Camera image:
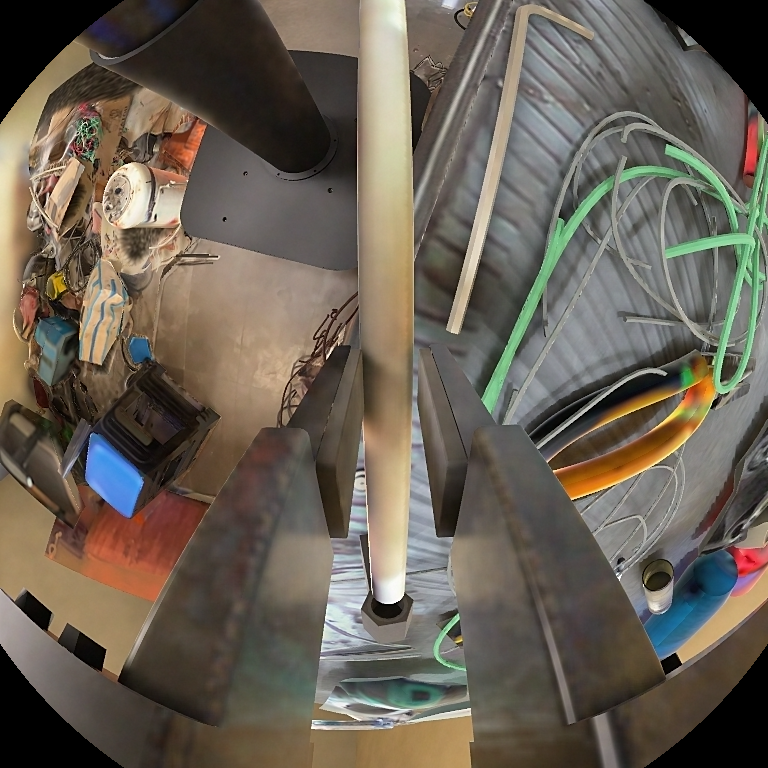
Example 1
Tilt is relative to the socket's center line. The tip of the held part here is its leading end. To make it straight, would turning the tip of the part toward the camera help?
No
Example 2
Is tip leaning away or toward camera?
toward
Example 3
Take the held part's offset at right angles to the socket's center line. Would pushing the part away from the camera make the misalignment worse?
Yes
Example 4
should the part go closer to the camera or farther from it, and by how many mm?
closer to the camera, 1.5 mm
